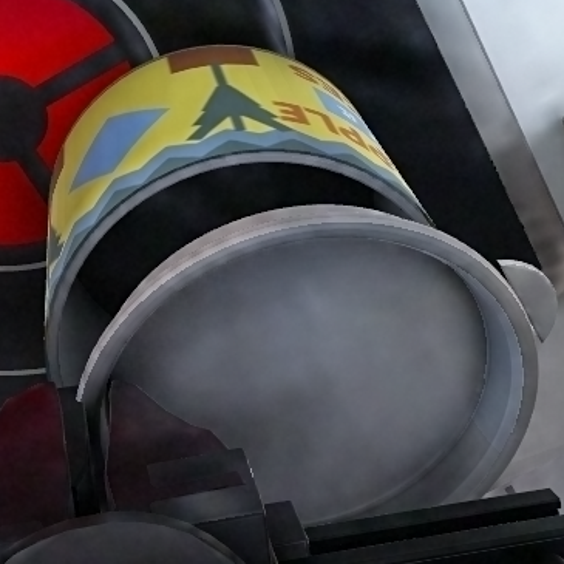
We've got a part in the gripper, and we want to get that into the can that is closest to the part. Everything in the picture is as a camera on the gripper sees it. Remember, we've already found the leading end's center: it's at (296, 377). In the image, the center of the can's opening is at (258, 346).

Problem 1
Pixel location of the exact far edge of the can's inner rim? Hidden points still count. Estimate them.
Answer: (305, 497)

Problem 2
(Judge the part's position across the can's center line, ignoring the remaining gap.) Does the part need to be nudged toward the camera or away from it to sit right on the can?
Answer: Toward it

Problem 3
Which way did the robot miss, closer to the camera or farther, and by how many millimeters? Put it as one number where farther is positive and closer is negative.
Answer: +2.4 mm

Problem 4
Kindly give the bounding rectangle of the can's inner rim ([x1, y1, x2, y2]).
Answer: [59, 164, 451, 505]

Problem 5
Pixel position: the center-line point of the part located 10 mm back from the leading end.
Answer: (312, 423)

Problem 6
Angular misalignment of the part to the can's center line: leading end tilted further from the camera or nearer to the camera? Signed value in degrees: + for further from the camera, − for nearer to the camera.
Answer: -7

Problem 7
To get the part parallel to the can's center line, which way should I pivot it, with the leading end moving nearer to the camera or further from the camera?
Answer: further

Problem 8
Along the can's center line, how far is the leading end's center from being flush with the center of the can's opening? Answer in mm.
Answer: 7.2 mm

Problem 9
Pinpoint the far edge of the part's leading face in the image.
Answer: (337, 512)

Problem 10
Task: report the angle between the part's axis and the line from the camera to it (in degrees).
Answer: 41 degrees

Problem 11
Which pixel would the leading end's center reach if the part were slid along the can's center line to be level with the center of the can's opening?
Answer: (288, 352)

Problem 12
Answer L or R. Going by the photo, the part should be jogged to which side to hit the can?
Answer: L

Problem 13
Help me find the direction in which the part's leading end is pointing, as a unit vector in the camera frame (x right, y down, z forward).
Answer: [-0.14, -0.52, 0.84]

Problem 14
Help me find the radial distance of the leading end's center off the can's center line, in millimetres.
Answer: 4.7 mm
